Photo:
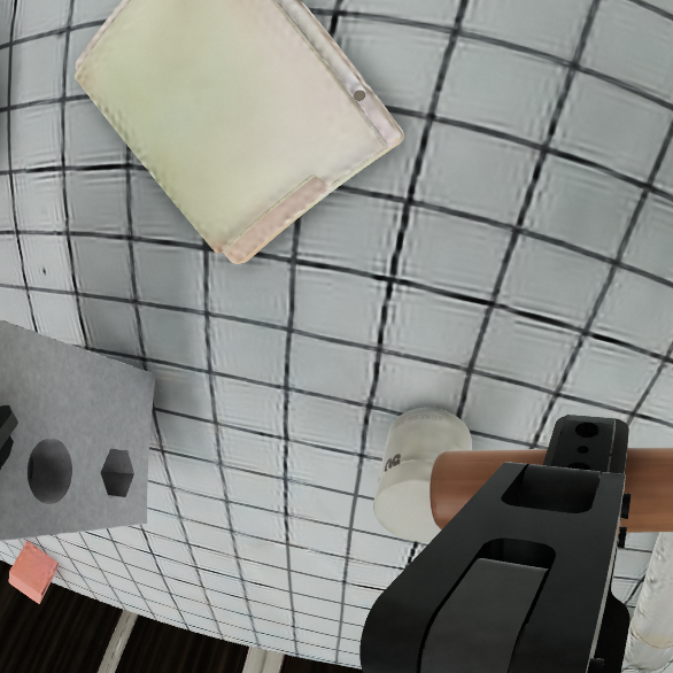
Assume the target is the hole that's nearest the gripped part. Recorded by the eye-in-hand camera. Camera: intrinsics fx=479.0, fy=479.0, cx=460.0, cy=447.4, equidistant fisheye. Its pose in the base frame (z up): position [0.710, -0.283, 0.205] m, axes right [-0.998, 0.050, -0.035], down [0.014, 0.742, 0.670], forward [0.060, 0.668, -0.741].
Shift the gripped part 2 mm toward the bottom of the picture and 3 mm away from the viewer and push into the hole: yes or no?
No. Swing the gripped part's rear end 13.3 deg away from the viewer, pivoting on its leading end. Then make that move, and guide it straight in.
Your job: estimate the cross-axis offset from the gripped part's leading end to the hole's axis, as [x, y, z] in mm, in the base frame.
[0.2, 3.3, -0.2]
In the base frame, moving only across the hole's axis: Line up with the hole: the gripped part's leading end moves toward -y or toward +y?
+y
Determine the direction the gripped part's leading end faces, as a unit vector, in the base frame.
[0.98, 0.13, -0.14]
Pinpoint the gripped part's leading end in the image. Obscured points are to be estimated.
[439, 490]
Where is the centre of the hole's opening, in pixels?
[50, 471]
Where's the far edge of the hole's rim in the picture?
[72, 473]
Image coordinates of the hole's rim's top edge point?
[53, 438]
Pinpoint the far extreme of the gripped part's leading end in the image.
[450, 490]
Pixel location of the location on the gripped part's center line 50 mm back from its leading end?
[596, 490]
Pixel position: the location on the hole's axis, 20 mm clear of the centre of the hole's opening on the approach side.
[77, 473]
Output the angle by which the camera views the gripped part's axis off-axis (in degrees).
73.4 deg
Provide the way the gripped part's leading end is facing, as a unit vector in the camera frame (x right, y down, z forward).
[-0.97, 0.01, 0.24]
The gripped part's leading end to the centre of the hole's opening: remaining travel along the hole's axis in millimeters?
179 mm
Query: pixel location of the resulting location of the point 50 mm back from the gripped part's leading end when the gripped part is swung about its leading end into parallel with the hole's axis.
[591, 494]
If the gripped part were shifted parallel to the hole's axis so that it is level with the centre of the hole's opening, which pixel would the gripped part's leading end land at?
[47, 466]
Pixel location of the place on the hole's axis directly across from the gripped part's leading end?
[440, 497]
